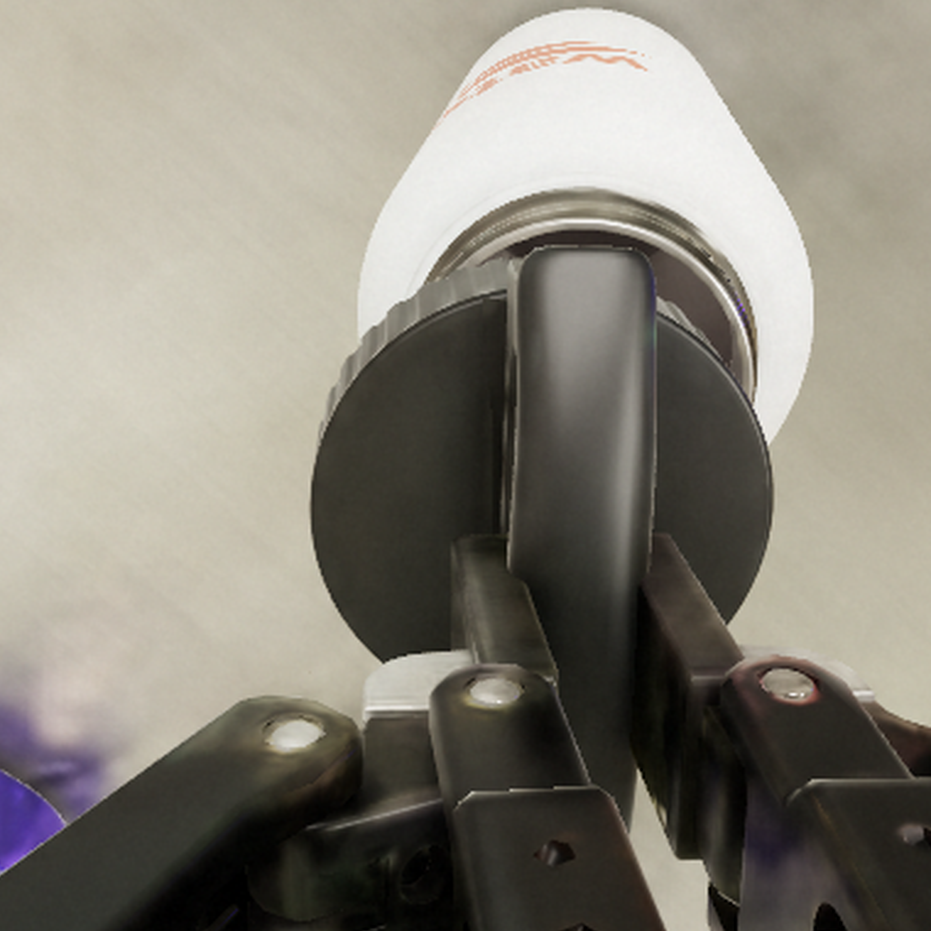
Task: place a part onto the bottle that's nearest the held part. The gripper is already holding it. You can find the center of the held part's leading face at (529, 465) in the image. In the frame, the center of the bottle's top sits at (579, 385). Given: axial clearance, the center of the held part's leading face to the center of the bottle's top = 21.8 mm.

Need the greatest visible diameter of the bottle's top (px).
345 px

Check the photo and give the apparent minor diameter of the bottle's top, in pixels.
320 px

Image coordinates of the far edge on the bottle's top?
(569, 541)

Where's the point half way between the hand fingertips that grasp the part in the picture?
(557, 605)

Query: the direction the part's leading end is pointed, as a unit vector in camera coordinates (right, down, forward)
[-0.01, -0.27, 0.96]

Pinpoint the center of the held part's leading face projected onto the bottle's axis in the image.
(578, 433)

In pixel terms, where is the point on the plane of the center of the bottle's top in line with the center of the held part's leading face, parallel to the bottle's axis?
(534, 415)

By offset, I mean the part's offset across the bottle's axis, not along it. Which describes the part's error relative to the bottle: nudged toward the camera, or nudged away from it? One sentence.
It's nudged away from the camera.

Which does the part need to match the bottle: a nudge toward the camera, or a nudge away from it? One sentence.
It needs a nudge toward the camera.

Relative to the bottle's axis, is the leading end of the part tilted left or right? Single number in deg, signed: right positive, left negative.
-7

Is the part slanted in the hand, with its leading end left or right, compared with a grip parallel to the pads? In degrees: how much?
right, 3°

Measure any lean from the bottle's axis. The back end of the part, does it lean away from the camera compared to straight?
No

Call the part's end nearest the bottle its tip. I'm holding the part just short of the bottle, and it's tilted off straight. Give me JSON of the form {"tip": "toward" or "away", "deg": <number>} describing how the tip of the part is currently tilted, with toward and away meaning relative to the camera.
{"tip": "away", "deg": 3}
